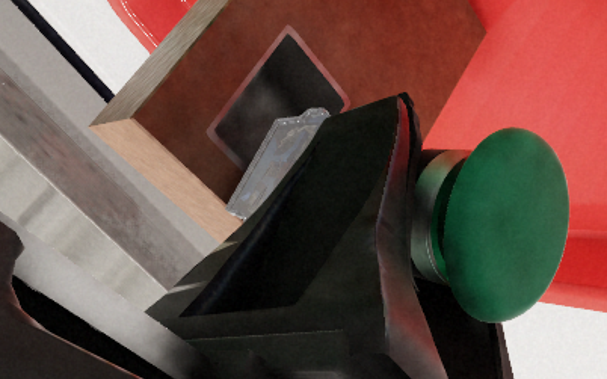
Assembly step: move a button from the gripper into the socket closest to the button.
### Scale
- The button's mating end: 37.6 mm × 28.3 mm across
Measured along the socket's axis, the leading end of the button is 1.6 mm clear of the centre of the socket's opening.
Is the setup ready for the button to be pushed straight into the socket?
No. Tilt the button's rear end 4.4 deg up in the image, pivoting on its leading end. Roll it 7.6 deg clockwise, as seen from its rear end. Shift the button 21 mm up in the image and 3 mm farther from the camera. Then slide it straight in.

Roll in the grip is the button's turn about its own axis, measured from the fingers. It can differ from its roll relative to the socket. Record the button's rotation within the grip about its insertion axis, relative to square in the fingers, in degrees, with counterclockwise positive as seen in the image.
+6.1°

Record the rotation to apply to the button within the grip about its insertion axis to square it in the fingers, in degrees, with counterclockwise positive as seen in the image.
-6.1°

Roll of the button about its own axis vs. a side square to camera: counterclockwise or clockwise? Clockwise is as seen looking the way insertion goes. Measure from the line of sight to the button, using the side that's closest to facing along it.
Clockwise

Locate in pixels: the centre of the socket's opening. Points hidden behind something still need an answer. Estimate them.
(284, 116)

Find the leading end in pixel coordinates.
(283, 189)

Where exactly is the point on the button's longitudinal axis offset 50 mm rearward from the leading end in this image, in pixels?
(422, 211)

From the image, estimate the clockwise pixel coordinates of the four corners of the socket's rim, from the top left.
(288, 31), (346, 103), (281, 200), (212, 131)

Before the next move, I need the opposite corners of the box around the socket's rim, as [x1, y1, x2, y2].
[212, 31, 346, 200]

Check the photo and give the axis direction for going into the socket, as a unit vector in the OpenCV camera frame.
[-0.59, -0.02, 0.81]

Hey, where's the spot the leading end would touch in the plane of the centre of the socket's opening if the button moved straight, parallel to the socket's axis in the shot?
(280, 189)
